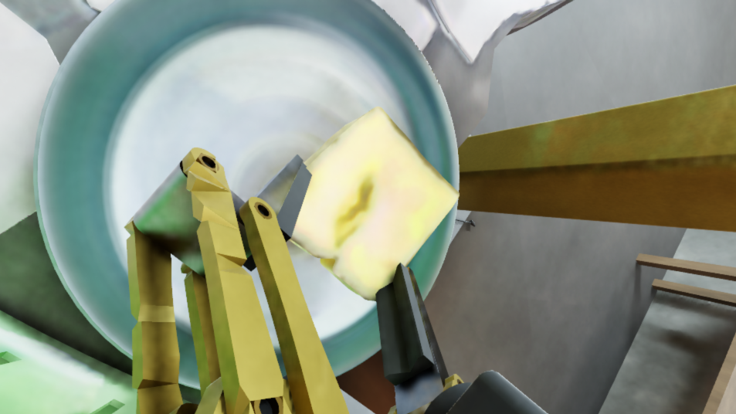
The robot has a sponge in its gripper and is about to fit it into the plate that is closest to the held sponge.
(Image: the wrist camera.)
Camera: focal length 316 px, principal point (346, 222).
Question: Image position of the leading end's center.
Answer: (358, 204)

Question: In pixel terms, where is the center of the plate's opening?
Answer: (317, 206)

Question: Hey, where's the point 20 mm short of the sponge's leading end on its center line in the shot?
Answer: (373, 205)

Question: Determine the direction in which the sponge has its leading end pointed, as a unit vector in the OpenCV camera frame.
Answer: [-0.38, -0.10, 0.92]

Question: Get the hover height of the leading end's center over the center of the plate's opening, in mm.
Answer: 23.4 mm

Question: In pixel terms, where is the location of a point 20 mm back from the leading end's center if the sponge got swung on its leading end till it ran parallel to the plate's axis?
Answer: (375, 205)

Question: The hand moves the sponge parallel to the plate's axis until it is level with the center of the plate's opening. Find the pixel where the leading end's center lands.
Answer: (342, 202)

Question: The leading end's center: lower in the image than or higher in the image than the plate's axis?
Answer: Higher

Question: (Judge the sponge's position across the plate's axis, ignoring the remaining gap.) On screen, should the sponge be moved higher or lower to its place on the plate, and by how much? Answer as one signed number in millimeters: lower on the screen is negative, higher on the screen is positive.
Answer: -4.2 mm

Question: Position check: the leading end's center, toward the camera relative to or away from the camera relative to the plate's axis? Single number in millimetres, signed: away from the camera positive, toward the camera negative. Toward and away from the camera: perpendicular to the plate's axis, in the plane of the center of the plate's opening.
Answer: +17.6

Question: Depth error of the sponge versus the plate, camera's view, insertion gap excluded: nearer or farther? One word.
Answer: farther

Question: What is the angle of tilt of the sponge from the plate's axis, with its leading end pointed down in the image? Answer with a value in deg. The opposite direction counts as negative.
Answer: -0.5

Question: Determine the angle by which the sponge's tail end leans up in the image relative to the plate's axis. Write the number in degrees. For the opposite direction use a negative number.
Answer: -0.5
